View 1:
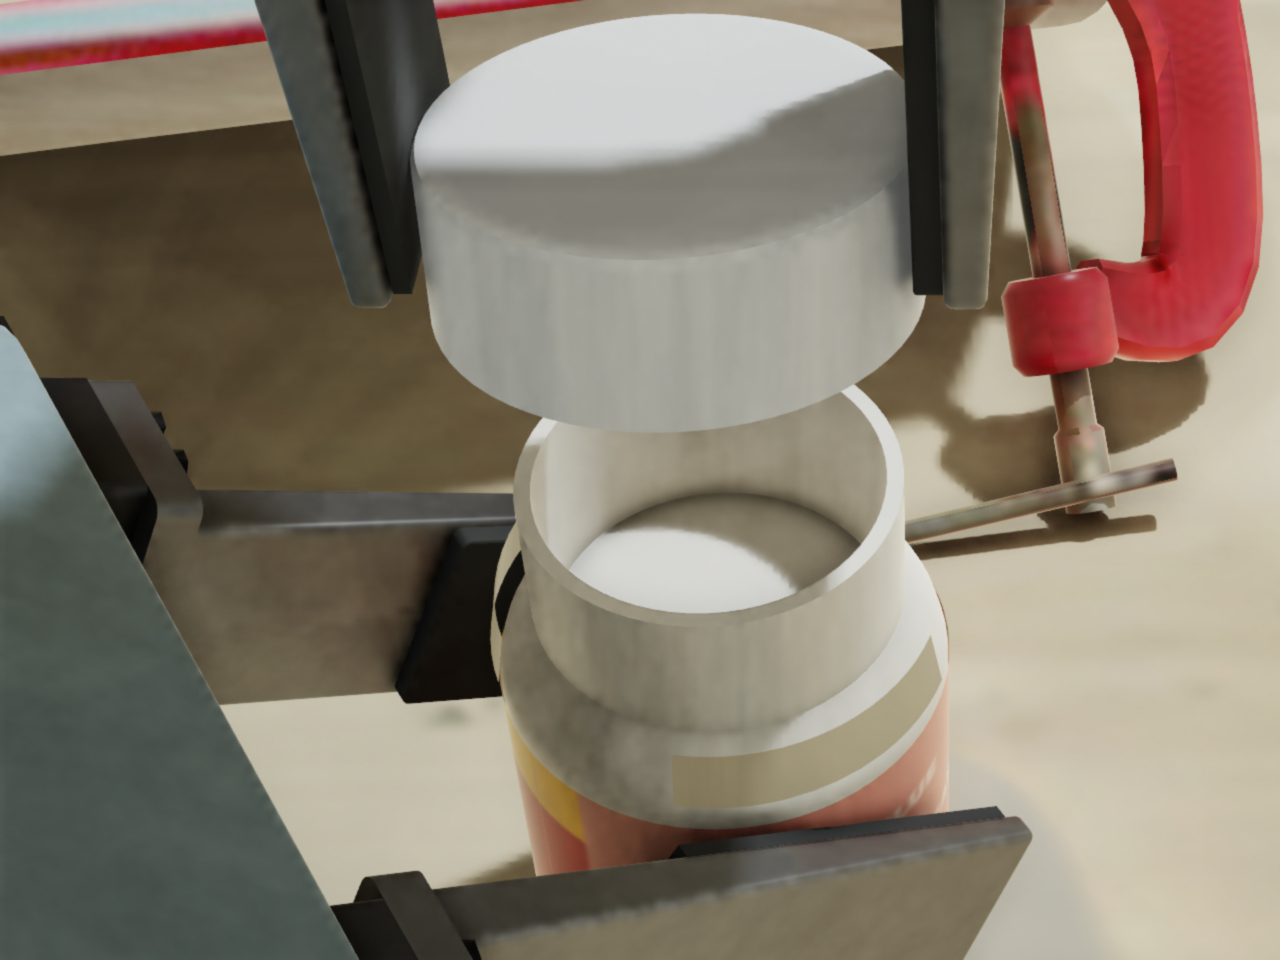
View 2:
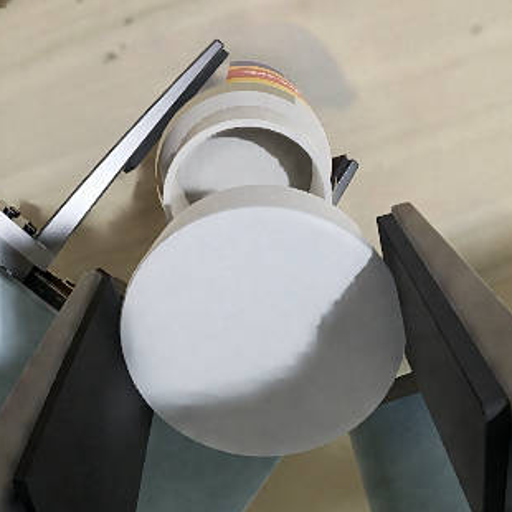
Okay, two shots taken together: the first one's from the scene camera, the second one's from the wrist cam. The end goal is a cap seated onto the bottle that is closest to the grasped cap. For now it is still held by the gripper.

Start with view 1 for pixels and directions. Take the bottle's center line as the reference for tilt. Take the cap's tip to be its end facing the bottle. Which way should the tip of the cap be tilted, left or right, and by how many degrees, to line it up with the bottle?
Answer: Right, 2 degrees
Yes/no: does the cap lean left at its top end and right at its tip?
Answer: no
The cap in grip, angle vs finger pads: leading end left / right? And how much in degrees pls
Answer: left, 1°
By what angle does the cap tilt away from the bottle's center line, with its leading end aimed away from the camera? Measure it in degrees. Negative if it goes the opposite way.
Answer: -10
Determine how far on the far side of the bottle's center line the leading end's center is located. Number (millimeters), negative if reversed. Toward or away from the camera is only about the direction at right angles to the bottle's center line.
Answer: -8.8
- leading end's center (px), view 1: [677, 290]
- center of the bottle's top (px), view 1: [707, 476]
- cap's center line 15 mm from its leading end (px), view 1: [668, 165]
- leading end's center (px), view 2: [263, 305]
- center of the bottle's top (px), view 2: [247, 202]
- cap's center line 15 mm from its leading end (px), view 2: [263, 336]
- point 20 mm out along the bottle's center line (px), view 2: [248, 233]
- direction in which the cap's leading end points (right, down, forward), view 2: [-0.06, -0.07, 1.00]
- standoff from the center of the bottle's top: 38.0 mm
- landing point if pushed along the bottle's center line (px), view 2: [257, 230]
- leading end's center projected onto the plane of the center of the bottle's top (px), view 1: [703, 532]
